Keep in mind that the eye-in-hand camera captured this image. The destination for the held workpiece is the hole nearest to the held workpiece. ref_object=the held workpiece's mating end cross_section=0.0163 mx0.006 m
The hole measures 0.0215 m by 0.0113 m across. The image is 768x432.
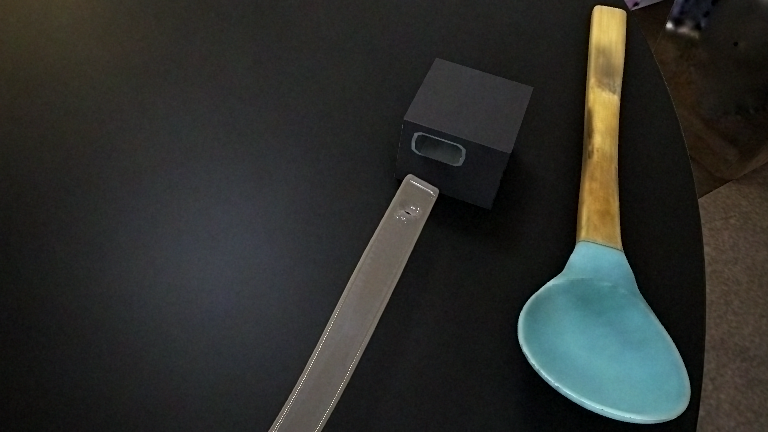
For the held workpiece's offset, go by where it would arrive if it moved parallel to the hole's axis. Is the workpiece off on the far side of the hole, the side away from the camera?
Yes

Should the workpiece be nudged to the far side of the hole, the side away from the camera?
No

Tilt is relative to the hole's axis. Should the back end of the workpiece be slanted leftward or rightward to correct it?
It should be slanted rightward.

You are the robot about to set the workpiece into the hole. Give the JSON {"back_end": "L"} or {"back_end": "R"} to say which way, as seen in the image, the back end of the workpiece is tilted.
{"back_end": "L"}

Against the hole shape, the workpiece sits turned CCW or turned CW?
CW

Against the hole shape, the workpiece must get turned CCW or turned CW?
CCW

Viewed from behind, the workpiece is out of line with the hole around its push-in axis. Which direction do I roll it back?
Counterclockwise

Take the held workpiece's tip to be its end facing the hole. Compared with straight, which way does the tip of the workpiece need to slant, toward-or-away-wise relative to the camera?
Toward the camera
